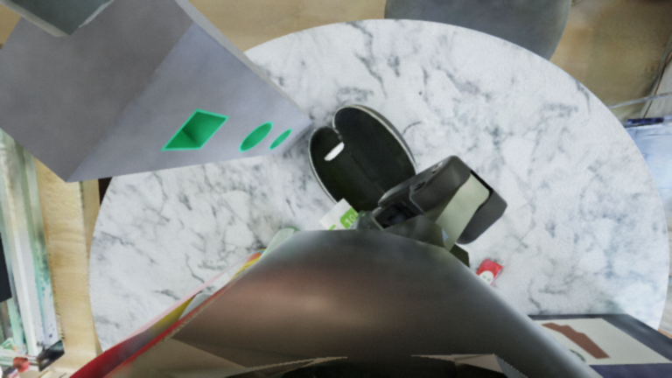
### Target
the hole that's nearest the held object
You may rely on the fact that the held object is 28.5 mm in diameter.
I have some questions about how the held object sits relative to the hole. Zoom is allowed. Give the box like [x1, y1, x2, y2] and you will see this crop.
[230, 110, 400, 280]
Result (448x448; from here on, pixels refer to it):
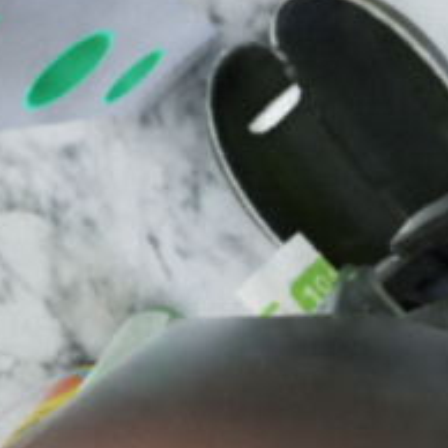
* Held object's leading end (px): (266,262)
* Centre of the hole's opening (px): (69,71)
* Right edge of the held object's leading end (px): (298,232)
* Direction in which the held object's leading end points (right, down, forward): [-0.69, -0.72, 0.08]
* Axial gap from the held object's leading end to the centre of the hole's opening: 82.8 mm
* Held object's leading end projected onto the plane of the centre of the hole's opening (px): (79,65)
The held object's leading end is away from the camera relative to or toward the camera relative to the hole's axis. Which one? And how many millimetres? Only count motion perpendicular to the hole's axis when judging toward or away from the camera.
Unclear from this view: probably between 1.0 mm toward and 9.0 mm away. A closer look or another angle would help.
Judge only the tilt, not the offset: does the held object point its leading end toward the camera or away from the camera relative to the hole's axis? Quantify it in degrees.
13° away
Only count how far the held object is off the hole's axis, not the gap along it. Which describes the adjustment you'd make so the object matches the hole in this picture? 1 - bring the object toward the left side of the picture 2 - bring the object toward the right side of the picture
1
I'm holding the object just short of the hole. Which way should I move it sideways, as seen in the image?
Left.
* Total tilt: 13°
